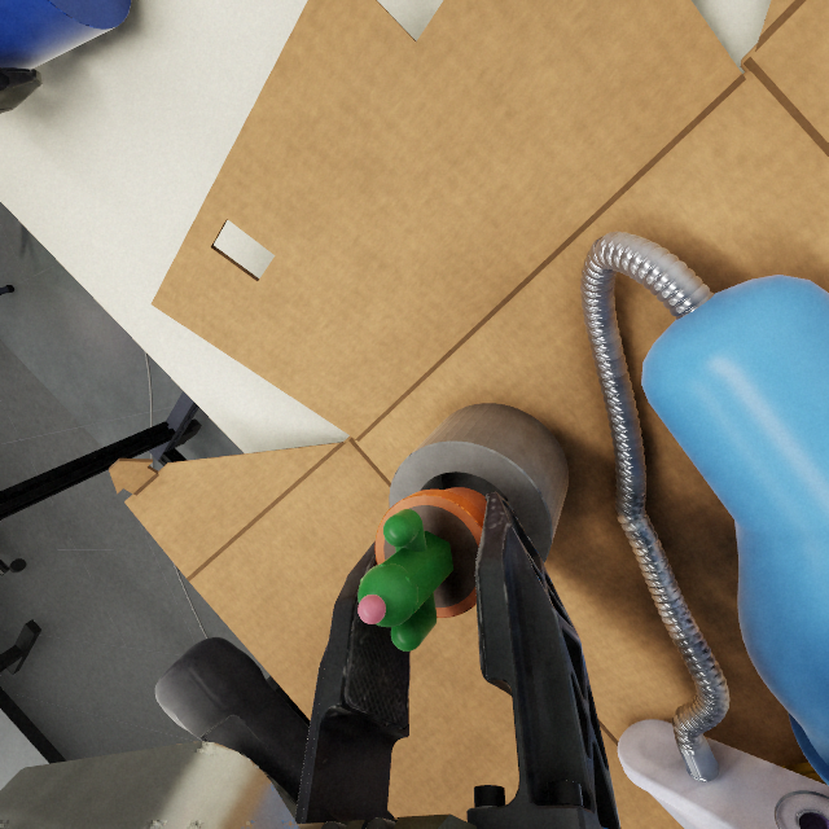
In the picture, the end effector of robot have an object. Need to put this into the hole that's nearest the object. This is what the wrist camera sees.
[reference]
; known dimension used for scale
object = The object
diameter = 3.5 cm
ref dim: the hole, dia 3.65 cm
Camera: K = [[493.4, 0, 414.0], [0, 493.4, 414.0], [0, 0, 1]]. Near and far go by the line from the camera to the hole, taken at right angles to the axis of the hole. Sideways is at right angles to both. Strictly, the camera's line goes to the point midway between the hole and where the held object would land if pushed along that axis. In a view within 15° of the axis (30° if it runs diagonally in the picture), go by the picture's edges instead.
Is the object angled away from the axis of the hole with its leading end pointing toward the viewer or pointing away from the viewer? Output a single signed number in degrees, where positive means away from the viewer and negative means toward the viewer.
+14
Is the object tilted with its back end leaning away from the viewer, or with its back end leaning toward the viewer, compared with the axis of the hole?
toward
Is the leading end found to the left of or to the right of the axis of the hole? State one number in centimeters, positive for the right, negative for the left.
0.0
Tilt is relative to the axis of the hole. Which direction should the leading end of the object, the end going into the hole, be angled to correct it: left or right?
left
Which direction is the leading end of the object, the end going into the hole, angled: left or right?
right
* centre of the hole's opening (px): (464, 520)
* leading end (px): (462, 527)
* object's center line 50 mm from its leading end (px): (397, 585)
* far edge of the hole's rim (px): (443, 555)
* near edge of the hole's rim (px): (488, 481)
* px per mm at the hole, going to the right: 3.0
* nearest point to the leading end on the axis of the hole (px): (460, 527)
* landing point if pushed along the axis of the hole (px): (466, 520)
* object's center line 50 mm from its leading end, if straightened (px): (397, 636)
